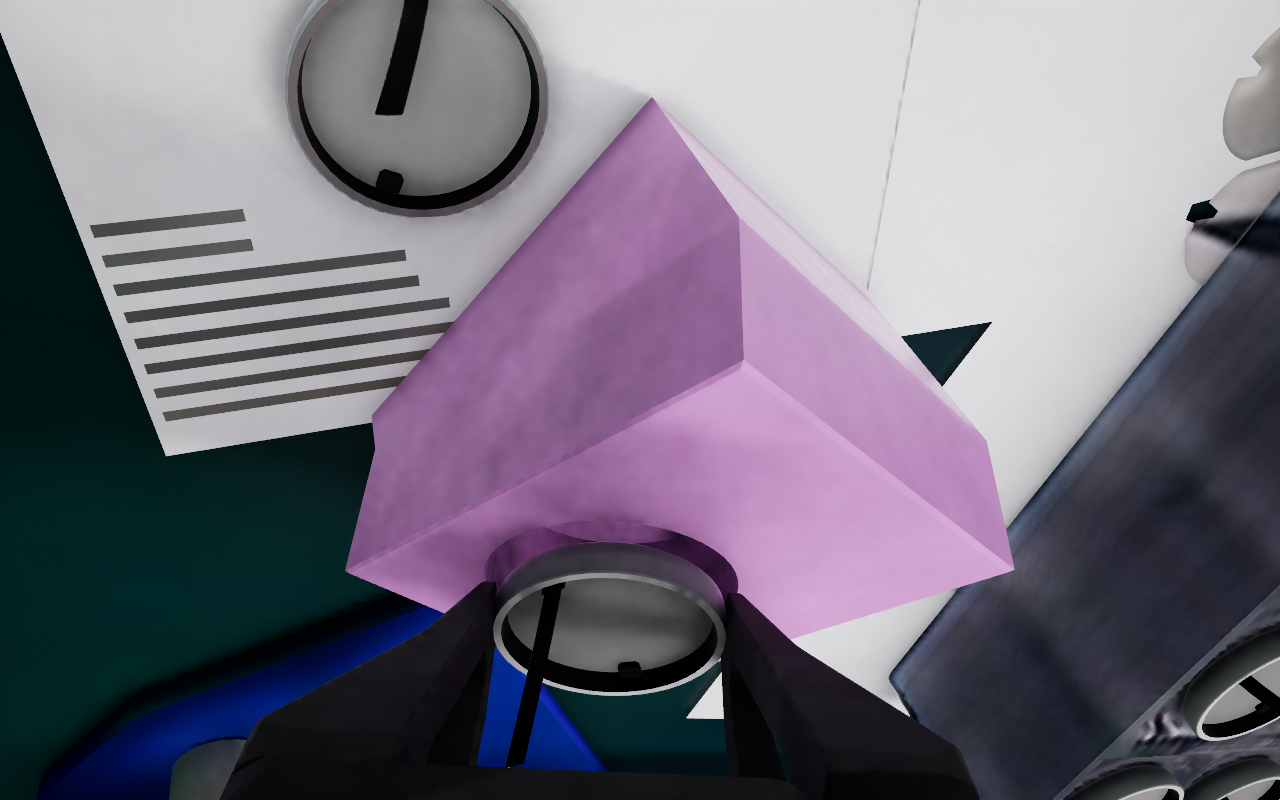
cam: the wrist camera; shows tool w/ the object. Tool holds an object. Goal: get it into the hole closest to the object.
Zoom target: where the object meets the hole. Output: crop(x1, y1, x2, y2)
crop(340, 350, 790, 800)
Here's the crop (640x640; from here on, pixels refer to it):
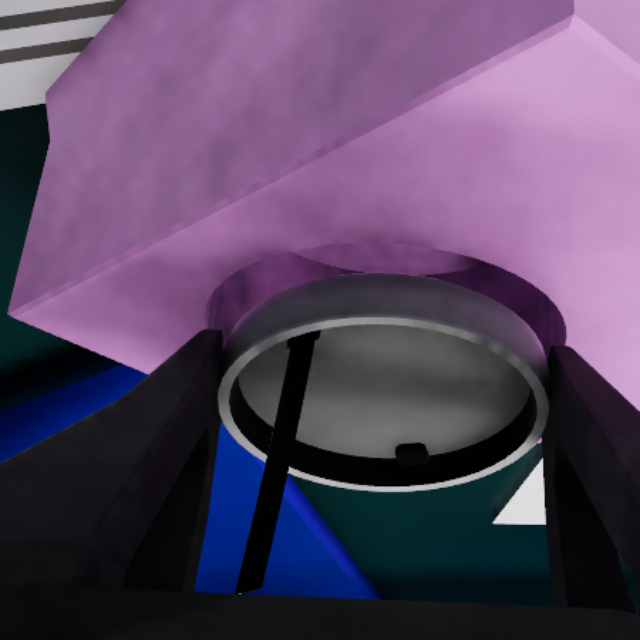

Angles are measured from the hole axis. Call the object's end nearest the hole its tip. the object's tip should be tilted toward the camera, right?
yes

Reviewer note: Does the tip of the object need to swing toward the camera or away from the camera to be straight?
The tip needs to swing 7° toward the camera.

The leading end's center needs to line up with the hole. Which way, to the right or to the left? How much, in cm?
0.03 cm left

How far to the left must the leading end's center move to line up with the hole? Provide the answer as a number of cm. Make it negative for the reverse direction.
0.03

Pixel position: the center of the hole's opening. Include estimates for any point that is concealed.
(385, 334)

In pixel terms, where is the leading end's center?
(385, 357)

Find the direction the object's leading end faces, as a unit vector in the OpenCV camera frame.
[0.02, -0.71, 0.70]

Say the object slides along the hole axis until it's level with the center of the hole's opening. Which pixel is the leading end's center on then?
(387, 335)

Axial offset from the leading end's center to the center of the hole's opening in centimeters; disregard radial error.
0.37 cm

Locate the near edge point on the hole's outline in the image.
(391, 243)
